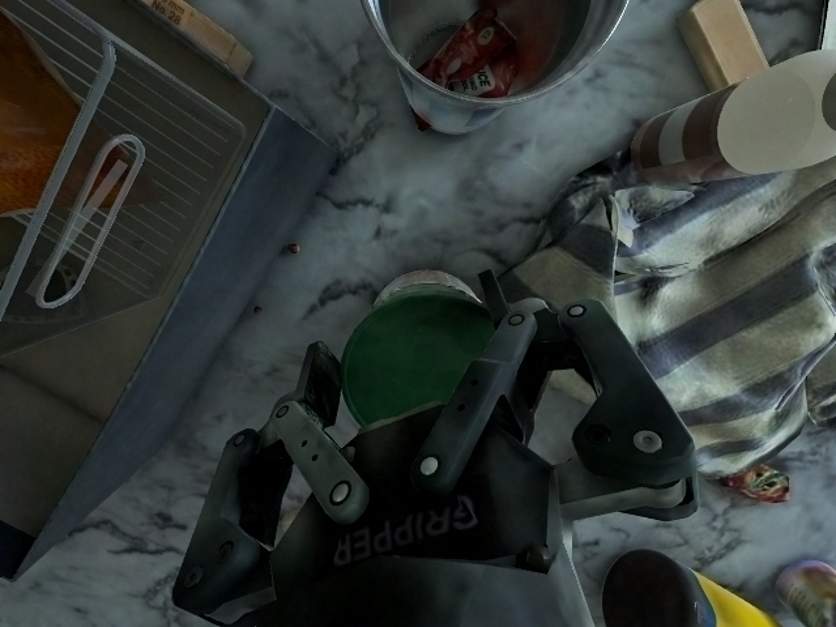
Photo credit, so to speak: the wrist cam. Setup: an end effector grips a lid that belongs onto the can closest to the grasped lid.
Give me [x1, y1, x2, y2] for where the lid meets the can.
[260, 190, 560, 490]
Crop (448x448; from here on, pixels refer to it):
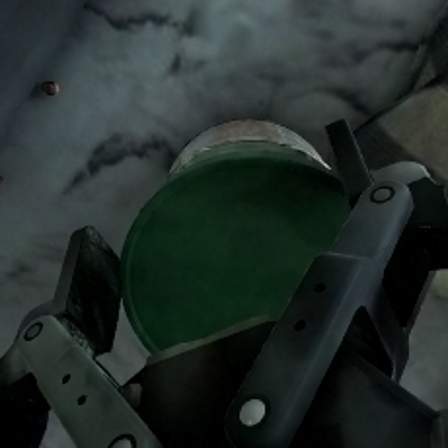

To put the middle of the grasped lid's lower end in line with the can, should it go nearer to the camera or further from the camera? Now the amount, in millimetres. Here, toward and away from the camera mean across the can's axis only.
0.9 mm nearer

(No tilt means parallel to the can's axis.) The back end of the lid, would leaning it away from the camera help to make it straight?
No

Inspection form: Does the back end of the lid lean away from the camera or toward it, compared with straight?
The back end leans 7° away from the camera.

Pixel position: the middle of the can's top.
[252, 247]

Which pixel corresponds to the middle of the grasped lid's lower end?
[257, 279]

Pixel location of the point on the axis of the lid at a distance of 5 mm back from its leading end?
[257, 286]

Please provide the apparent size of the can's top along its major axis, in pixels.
221

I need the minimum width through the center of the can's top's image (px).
209

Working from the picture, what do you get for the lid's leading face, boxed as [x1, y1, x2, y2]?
[123, 150, 394, 387]

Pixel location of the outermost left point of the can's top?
[141, 258]

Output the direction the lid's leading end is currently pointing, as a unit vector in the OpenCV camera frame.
[0.06, -0.36, 0.93]

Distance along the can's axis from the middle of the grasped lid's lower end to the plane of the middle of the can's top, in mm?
29.5 mm

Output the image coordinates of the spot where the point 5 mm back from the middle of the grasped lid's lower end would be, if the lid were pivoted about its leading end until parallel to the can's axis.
[258, 284]

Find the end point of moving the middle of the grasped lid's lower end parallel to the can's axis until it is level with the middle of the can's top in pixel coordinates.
[254, 249]
